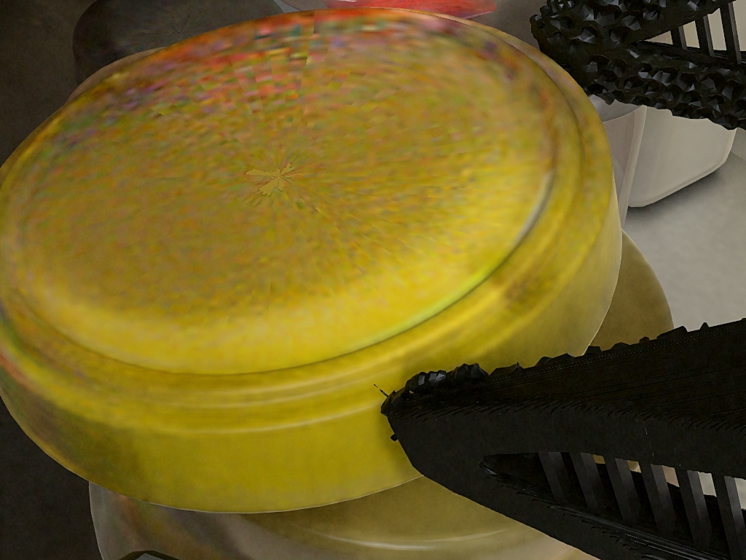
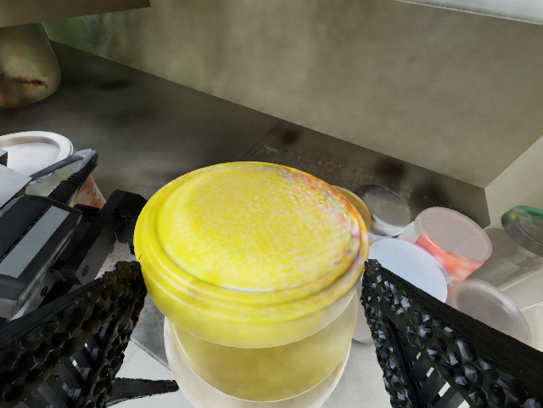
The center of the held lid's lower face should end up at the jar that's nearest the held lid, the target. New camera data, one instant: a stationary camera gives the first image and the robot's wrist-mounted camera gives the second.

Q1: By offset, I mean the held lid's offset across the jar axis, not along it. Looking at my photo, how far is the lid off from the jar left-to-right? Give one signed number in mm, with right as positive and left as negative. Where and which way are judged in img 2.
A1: -6.6 mm
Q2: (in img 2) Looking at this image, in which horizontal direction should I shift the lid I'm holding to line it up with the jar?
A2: To the right.
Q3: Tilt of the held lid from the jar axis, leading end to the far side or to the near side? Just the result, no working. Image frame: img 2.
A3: near side
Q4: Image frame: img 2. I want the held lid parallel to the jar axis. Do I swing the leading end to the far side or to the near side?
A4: far side
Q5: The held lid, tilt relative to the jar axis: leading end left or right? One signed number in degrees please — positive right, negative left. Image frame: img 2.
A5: 0
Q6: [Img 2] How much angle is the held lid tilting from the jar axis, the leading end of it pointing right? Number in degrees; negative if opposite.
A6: 0
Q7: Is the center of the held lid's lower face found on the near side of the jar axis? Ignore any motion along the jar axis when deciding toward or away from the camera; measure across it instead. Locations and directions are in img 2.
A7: no
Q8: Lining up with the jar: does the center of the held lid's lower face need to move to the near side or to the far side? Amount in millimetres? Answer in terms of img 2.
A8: near side, 16.8 mm
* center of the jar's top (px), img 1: (394, 312)
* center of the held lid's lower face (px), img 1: (301, 259)
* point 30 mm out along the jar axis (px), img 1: (401, 200)
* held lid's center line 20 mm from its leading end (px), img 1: (279, 176)
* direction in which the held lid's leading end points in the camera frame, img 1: [0.16, 0.73, 0.67]
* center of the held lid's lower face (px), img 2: (255, 236)
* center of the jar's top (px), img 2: (263, 276)
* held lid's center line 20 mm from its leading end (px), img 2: (257, 209)
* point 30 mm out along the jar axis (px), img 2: (266, 249)
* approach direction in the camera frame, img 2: [-0.08, 0.66, 0.74]
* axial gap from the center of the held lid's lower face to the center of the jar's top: 14.3 mm
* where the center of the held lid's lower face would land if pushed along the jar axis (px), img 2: (254, 249)
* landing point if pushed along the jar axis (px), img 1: (301, 310)
